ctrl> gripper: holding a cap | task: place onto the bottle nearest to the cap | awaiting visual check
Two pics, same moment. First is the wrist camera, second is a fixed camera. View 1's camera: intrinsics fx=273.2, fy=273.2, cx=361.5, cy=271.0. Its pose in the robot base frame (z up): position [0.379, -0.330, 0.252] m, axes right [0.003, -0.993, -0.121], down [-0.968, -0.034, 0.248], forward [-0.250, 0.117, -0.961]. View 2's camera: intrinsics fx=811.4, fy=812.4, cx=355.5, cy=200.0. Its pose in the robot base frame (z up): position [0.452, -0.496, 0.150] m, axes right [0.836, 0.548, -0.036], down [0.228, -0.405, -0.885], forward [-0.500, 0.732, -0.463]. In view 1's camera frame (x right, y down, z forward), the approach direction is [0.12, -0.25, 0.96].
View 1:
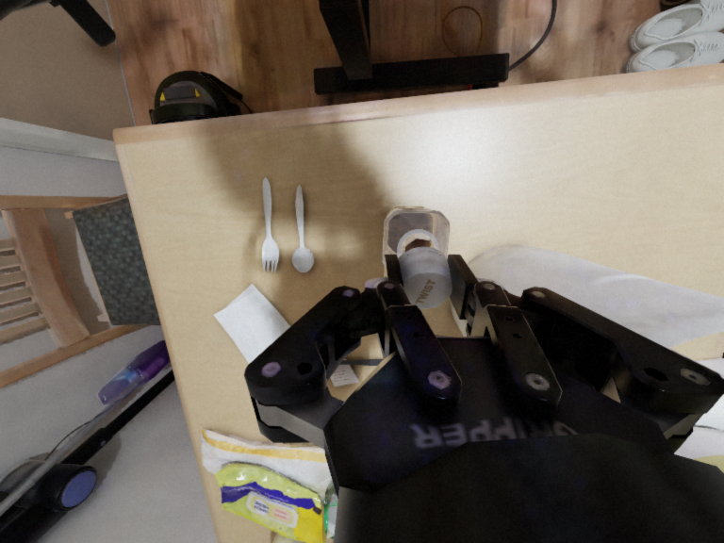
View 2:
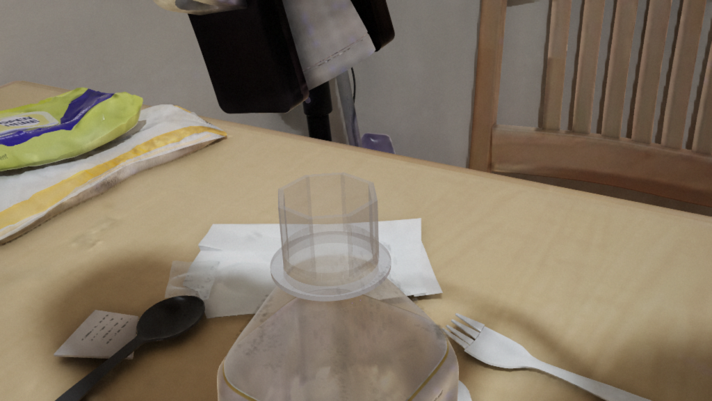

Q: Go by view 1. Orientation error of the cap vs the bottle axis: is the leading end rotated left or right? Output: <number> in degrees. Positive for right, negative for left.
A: -4.3

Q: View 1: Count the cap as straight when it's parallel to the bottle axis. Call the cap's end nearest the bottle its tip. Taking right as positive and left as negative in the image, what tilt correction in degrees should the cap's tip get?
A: 4.3°

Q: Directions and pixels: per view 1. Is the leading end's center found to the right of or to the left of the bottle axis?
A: Left

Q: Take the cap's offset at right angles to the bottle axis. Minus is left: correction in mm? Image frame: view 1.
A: 1.8 mm

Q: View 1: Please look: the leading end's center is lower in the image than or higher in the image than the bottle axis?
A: Lower

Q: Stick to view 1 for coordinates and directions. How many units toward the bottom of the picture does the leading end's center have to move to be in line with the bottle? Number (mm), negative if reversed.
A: -2.4

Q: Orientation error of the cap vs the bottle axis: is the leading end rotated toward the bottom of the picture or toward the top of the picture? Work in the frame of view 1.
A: Up

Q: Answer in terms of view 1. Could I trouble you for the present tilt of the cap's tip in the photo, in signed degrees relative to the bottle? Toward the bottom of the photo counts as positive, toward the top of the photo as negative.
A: -26.0°
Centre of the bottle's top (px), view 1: [419, 254]
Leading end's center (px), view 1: [420, 267]
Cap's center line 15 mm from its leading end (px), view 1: [424, 284]
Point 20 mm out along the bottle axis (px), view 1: [422, 260]
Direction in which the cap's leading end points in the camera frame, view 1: [0.03, -0.65, 0.76]
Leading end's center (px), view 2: [316, 78]
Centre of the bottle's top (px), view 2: [326, 194]
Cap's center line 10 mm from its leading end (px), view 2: [297, 40]
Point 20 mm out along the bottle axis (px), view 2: [322, 121]
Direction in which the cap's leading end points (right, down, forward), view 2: [0.44, 0.86, 0.25]
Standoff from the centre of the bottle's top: 30.0 mm
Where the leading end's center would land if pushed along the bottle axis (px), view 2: [323, 189]
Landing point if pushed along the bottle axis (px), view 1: [417, 257]
